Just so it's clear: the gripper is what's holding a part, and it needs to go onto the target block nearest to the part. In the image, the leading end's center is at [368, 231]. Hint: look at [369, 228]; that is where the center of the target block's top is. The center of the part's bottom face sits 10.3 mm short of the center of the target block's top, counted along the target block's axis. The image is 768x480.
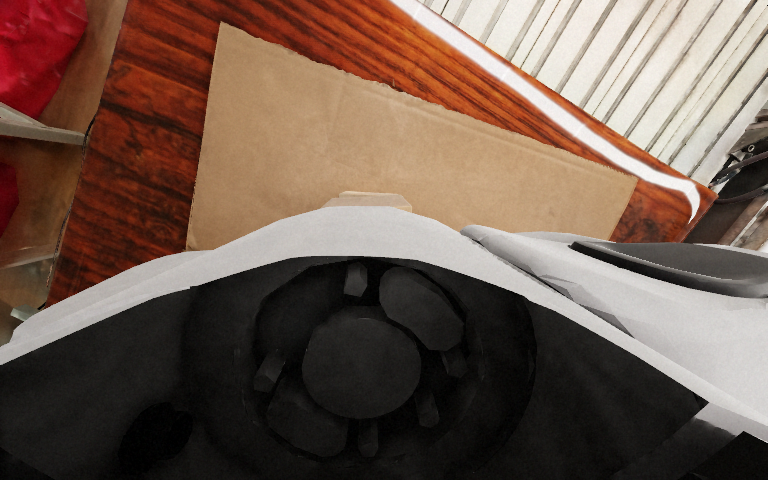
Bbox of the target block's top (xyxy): [336, 193, 404, 260]
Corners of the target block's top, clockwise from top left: [337, 193], [404, 196], [399, 260], [336, 257]
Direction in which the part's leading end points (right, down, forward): [-0.05, -0.30, 0.95]
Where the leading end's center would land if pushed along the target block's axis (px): [368, 229]
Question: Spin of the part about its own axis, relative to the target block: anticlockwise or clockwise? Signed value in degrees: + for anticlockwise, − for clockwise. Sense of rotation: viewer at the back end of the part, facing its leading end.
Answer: 6
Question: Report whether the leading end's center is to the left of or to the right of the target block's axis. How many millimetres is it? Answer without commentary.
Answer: Left, 1 mm
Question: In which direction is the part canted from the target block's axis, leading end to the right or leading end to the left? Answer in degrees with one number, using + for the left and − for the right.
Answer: 0
